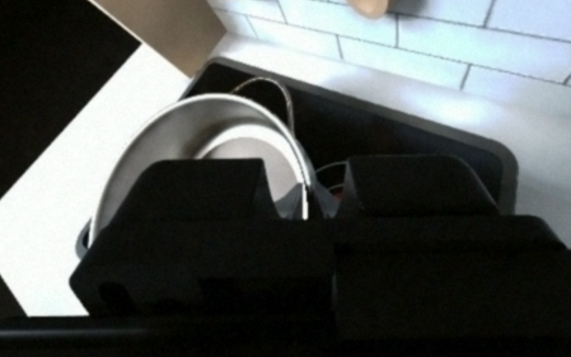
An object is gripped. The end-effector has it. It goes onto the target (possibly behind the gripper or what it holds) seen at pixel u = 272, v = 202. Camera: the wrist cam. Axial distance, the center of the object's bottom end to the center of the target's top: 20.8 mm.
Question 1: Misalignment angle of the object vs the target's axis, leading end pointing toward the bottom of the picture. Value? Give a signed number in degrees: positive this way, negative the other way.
-12
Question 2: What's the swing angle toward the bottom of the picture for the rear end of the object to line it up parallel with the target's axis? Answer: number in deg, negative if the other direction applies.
-12
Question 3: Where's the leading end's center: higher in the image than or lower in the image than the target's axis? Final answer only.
Lower
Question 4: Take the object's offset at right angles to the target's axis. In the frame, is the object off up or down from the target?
down
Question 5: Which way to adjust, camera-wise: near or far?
Near.
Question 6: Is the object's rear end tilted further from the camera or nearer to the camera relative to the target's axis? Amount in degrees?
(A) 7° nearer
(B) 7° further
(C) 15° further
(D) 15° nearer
A
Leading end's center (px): (239, 202)
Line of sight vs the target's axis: 22°
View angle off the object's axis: 24°
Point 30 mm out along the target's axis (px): (256, 194)
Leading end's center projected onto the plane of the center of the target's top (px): (251, 207)
